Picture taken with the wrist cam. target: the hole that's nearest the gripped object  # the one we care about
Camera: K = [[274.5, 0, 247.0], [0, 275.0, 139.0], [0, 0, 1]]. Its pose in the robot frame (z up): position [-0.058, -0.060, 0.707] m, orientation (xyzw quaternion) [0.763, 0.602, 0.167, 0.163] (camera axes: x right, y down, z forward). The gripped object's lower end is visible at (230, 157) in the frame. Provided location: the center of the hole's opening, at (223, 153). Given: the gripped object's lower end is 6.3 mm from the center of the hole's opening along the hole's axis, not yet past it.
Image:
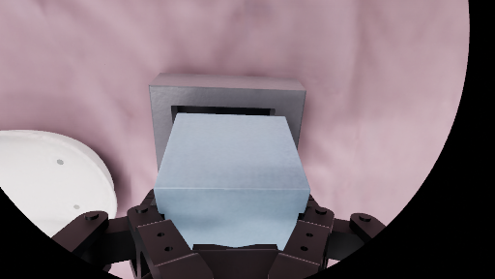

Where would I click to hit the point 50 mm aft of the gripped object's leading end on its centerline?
(230, 211)
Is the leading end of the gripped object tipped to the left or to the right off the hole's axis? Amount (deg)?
0°
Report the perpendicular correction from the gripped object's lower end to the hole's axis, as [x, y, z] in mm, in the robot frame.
[-1.5, -5.0, 0.0]
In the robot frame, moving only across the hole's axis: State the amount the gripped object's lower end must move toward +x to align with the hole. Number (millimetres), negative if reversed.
-1.5
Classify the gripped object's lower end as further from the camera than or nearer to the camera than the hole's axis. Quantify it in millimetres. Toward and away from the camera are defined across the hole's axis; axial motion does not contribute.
further, 0.1 mm
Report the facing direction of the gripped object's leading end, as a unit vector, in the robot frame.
[-0.13, 0.03, -0.99]
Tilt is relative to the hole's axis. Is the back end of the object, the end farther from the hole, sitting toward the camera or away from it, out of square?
Away from it
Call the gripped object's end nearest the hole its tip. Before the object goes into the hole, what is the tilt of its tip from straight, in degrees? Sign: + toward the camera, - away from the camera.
+7°
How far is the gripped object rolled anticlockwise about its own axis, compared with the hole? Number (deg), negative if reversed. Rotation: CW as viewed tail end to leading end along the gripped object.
-1
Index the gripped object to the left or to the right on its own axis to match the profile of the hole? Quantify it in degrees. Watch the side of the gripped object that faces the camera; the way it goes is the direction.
left, 1°
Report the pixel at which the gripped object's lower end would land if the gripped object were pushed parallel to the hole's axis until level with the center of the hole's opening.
(230, 153)
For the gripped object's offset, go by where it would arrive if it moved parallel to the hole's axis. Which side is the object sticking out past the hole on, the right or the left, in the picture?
right
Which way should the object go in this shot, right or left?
It should go left.
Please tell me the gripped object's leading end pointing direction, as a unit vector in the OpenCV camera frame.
[-0.06, -0.56, 0.83]
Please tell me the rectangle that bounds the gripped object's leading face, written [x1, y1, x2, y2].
[177, 112, 285, 193]
